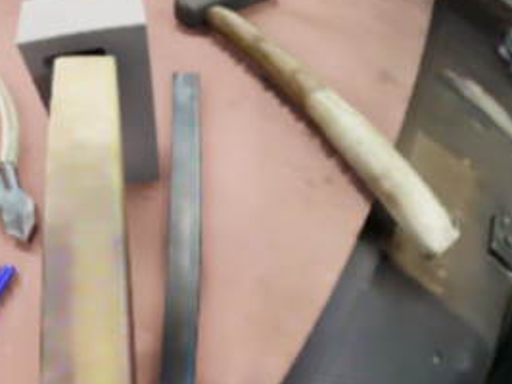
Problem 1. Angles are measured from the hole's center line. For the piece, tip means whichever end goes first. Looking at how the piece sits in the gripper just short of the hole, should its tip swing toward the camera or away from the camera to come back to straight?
Its tip should swing 6° toward the camera.
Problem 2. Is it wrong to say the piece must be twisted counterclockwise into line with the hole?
No
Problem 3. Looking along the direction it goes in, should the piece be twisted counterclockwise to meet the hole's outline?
Yes.
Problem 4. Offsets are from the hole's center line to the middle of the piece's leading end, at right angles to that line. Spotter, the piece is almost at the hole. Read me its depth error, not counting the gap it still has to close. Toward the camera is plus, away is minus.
+4.0 mm
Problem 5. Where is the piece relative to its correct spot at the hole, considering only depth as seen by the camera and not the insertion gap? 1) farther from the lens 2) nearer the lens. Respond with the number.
2
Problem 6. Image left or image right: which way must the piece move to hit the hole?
Image left
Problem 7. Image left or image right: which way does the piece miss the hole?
Image right
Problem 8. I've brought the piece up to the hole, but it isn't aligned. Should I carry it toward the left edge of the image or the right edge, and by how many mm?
The left edge, 1.8 mm
